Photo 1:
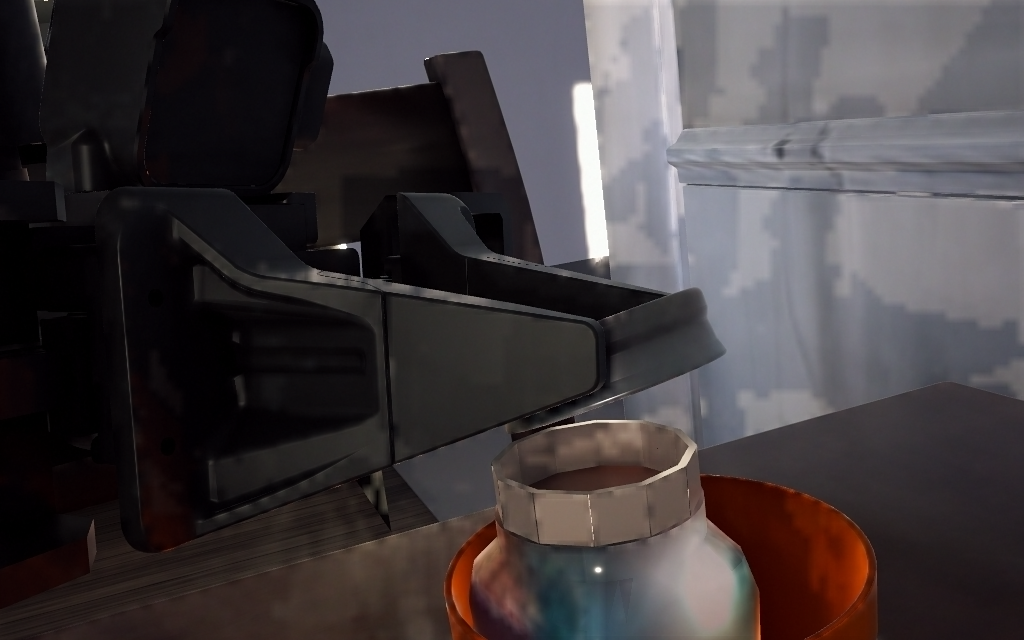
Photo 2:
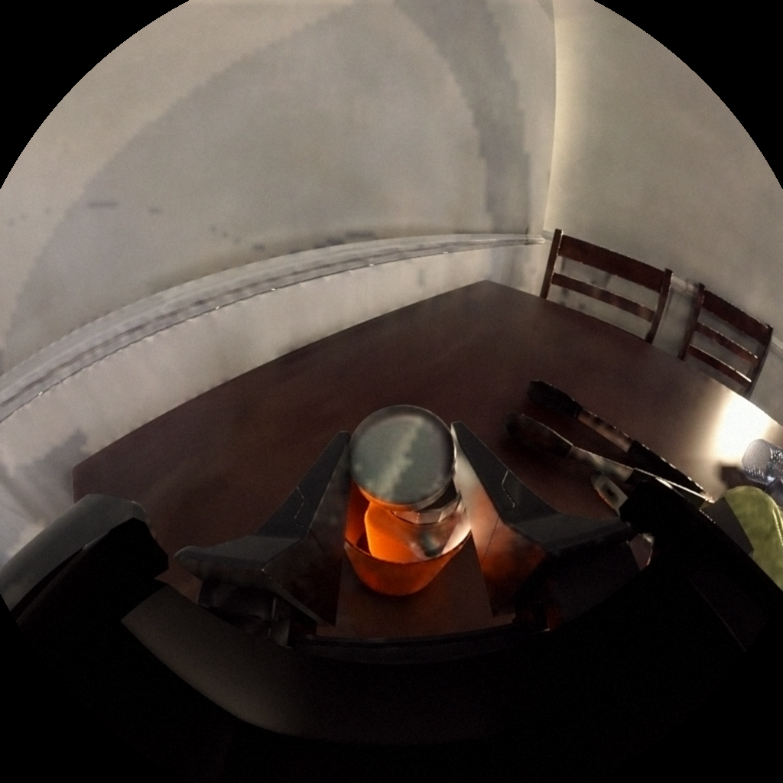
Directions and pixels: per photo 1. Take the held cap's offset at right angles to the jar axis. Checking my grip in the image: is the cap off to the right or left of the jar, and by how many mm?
Right, 5.4 mm
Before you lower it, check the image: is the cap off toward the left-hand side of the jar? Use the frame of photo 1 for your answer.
No
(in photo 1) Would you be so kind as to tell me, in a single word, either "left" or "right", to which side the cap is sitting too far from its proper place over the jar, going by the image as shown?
right
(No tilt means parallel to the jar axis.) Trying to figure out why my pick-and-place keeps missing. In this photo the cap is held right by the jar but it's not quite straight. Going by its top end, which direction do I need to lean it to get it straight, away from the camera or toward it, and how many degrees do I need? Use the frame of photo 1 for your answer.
Toward the camera, 14°
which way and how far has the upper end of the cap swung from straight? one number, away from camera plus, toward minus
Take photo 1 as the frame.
+14°
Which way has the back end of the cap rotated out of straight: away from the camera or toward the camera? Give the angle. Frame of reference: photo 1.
Away from the camera, 14°
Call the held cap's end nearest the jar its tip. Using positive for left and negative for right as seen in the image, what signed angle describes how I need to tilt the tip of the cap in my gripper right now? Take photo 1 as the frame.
14°
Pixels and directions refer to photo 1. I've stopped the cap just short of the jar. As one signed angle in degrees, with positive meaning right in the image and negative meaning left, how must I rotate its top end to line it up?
14°
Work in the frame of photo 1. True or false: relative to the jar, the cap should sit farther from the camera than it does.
False
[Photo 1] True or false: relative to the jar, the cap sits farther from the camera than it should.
True
